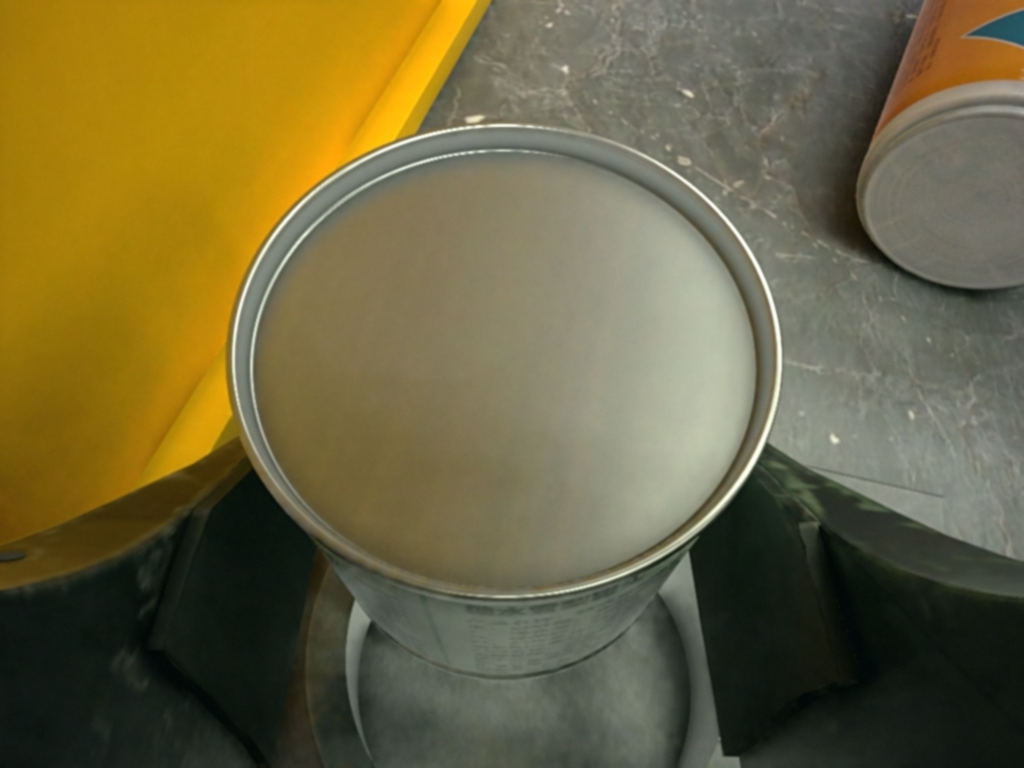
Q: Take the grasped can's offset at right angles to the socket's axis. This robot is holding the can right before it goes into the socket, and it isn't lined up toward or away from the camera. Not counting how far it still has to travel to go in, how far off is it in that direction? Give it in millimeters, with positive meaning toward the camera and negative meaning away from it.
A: -22.1 mm
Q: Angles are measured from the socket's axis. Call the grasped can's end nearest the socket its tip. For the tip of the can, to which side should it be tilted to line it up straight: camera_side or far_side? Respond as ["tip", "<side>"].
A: ["tip", "camera_side"]
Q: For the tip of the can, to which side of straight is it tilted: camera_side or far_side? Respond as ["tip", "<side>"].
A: ["tip", "far_side"]
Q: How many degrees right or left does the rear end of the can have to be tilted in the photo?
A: 3° right.
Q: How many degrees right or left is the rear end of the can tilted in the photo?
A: 3° left.
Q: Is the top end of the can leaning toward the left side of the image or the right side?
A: Left side
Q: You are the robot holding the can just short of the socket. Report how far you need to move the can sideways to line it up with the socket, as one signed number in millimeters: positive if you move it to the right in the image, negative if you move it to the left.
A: +13.9 mm
